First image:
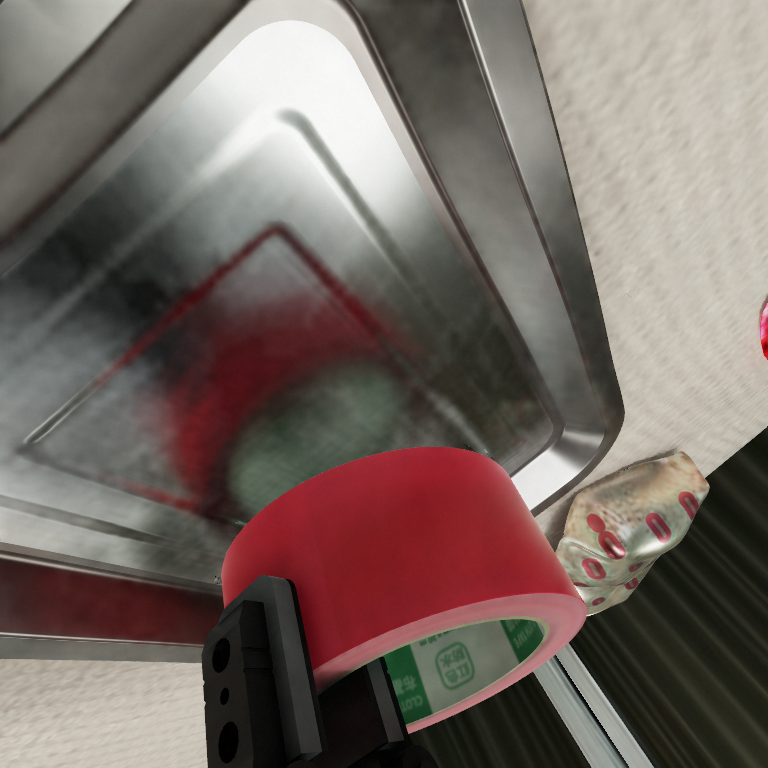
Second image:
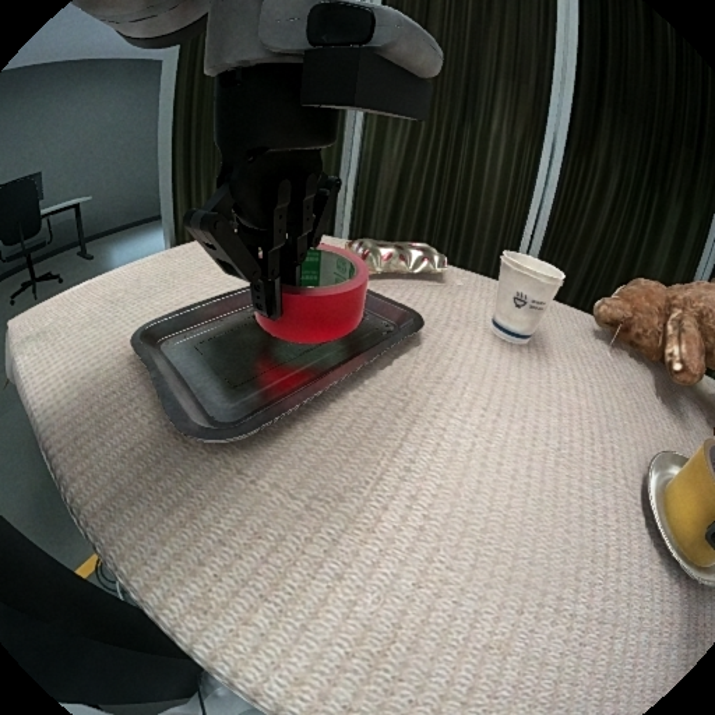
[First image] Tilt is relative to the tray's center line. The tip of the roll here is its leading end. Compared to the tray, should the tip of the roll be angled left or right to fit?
Left.

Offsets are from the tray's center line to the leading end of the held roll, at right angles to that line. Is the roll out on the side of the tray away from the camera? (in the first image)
Yes

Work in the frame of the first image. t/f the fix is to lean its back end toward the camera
false
